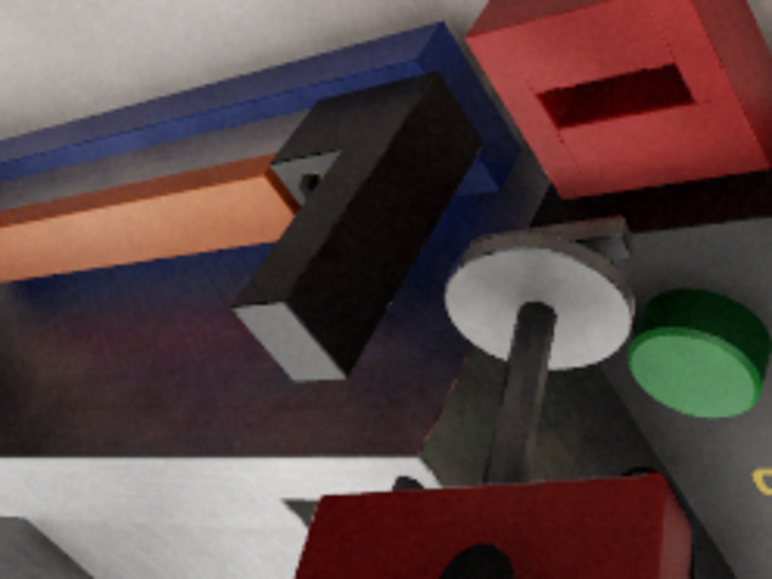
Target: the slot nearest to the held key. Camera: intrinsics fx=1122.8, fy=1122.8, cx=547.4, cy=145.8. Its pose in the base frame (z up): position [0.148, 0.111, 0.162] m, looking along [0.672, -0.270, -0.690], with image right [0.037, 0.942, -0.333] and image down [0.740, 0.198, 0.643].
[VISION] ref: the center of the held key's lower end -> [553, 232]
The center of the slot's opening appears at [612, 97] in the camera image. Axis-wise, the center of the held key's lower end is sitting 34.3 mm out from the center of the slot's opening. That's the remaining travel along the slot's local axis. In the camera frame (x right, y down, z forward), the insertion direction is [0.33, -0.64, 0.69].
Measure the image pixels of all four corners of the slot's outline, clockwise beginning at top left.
[536, 94], [674, 64], [693, 101], [556, 127]

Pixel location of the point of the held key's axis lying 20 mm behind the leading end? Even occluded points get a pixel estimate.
[531, 342]

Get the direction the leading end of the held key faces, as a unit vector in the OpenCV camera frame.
[0.15, -0.68, 0.72]

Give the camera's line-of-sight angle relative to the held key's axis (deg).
48

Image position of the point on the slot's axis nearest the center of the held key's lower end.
[544, 240]

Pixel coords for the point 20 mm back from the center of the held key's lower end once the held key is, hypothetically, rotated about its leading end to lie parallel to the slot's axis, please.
[503, 336]

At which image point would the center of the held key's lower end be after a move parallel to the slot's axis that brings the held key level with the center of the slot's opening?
[620, 89]

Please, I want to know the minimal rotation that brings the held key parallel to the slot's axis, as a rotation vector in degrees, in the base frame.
[11, -1, 0]

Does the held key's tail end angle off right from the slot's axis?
Yes

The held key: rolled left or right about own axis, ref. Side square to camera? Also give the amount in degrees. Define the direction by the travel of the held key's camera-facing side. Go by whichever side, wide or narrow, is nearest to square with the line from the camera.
27° left

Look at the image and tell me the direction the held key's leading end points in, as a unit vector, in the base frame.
[-0.02, -0.19, -0.98]

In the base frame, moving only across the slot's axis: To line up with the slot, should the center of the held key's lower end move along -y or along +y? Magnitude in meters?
0.0014 m -y

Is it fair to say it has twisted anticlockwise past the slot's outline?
No

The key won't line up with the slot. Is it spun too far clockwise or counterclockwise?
It's spun 8° too far clockwise.

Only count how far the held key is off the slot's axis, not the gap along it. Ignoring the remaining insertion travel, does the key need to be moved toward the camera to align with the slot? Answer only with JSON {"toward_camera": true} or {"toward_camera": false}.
{"toward_camera": false}
